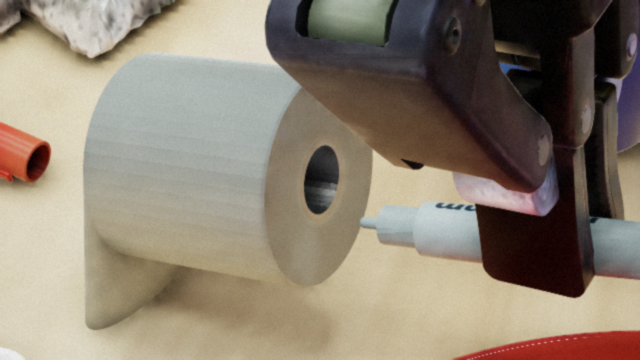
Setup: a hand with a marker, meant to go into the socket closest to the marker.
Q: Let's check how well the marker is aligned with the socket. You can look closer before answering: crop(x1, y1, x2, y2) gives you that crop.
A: crop(170, 20, 490, 340)
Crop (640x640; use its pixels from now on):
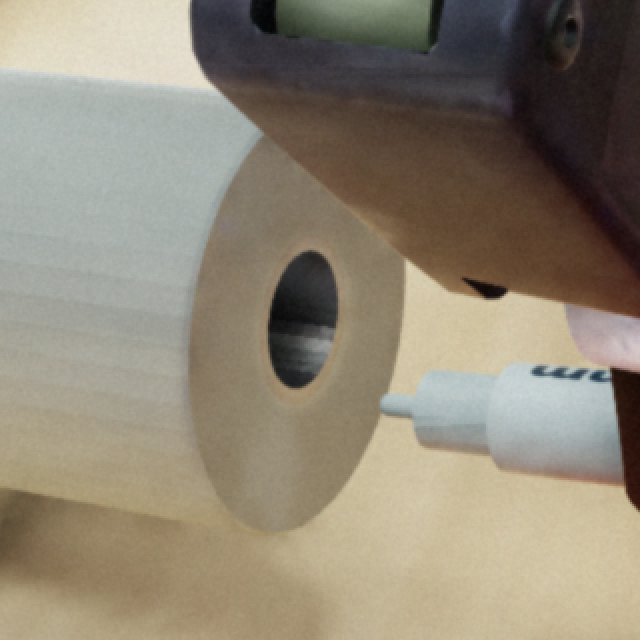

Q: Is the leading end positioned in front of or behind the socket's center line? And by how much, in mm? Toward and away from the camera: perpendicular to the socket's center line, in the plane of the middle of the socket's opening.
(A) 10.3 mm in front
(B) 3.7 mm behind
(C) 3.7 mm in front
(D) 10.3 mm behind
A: C

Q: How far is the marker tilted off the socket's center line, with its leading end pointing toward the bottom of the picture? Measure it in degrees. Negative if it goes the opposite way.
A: 2.8

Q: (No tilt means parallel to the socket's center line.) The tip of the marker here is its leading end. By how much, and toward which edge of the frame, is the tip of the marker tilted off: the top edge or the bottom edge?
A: 2.8° toward the bottom edge

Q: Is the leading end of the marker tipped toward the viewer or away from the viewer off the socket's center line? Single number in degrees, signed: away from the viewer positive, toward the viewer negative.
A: 3.6

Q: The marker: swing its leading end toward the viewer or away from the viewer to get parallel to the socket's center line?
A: Toward
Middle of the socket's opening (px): [303, 319]
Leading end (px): [380, 404]
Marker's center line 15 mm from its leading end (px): [500, 416]
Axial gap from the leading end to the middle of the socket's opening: 13.2 mm
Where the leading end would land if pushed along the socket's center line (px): [277, 387]
